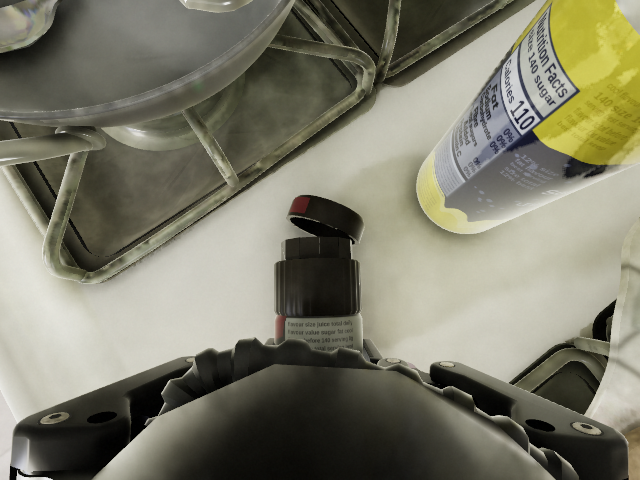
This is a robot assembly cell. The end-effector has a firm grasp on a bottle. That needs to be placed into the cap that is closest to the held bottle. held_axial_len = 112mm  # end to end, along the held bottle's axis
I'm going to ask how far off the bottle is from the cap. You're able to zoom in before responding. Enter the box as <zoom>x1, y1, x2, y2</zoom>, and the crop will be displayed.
<zoom>180, 180, 420, 420</zoom>
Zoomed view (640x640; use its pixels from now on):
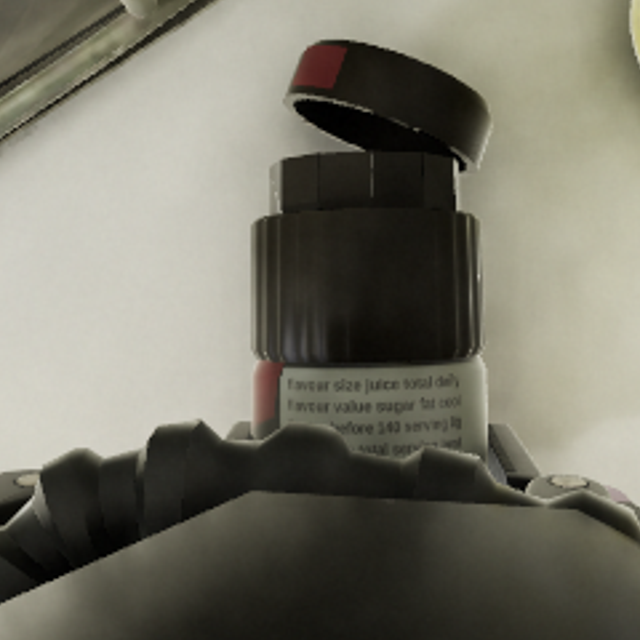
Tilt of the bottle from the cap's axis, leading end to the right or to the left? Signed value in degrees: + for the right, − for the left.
-21
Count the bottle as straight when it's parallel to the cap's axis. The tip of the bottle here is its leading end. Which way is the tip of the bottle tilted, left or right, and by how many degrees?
Left, 21 degrees
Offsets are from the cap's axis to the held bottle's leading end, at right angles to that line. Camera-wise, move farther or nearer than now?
Farther
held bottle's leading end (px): (364, 165)
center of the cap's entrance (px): (379, 137)
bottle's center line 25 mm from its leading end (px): (367, 299)
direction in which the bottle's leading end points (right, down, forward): [-0.02, -0.99, 0.15]
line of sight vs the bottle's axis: 81°
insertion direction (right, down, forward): [0.35, -0.92, 0.17]
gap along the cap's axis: 8 mm
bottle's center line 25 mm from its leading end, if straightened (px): (317, 290)
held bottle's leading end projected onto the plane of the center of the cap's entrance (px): (379, 127)
